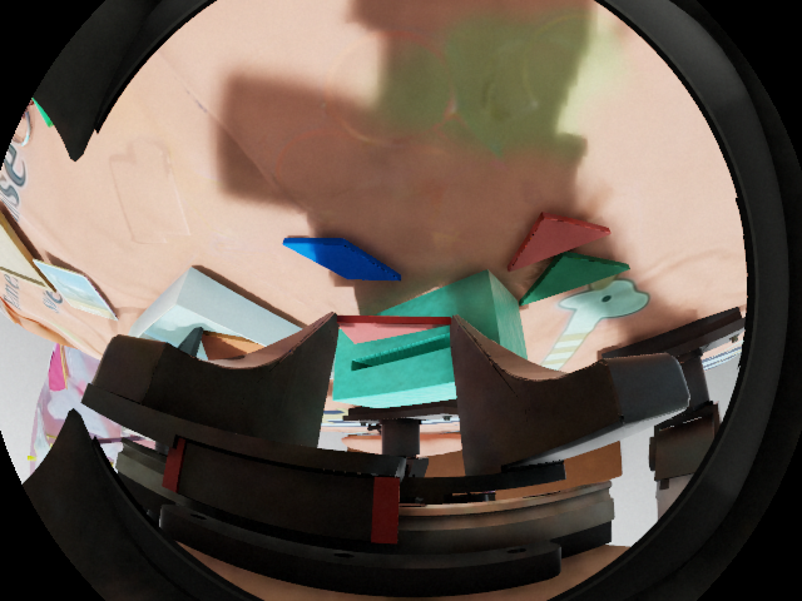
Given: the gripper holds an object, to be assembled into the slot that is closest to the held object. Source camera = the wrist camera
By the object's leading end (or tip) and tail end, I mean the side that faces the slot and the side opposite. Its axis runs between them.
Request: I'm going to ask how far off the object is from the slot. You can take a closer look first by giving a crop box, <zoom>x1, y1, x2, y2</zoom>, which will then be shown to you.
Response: <zoom>330, 240, 550, 460</zoom>
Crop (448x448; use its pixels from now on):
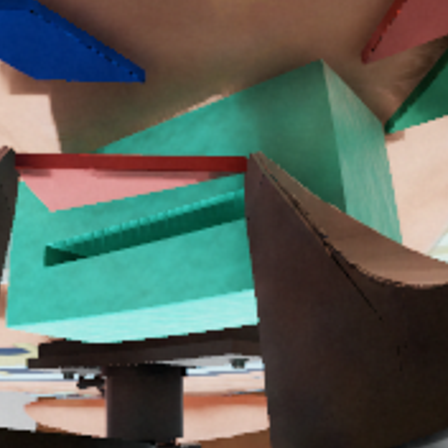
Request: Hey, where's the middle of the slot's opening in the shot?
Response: x=138, y=232
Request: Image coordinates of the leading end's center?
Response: x=133, y=189
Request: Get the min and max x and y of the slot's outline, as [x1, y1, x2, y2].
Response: [43, 182, 265, 268]
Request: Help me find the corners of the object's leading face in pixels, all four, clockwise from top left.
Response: x=52, y=199, x=246, y=156, x=247, y=172, x=52, y=211
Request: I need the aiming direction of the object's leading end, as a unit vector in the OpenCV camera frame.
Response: [0.72, 0.24, 0.65]
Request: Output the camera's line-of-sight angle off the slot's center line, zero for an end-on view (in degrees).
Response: 44.1°
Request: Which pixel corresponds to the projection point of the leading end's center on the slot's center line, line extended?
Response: x=120, y=226
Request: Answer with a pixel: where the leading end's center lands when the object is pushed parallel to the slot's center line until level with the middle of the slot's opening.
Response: x=150, y=196
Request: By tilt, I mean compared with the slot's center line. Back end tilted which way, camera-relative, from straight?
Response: Away from the camera.
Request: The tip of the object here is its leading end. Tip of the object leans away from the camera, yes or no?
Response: No
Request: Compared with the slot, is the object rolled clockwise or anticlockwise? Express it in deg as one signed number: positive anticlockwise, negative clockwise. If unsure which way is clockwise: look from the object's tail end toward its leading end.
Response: -7.3
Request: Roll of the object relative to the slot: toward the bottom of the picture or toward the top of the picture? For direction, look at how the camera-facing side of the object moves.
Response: Down
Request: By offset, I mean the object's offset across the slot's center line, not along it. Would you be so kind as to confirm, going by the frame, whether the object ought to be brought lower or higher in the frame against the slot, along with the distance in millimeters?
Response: Lower, 12 mm
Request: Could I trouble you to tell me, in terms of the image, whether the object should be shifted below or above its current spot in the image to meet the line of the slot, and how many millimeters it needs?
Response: Below, 12 mm
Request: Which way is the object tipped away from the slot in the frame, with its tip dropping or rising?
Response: rising
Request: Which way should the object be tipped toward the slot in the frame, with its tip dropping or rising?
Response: dropping
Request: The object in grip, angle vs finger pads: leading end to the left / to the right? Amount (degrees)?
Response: Right, 45.3°
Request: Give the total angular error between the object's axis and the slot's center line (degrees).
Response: 7.7°
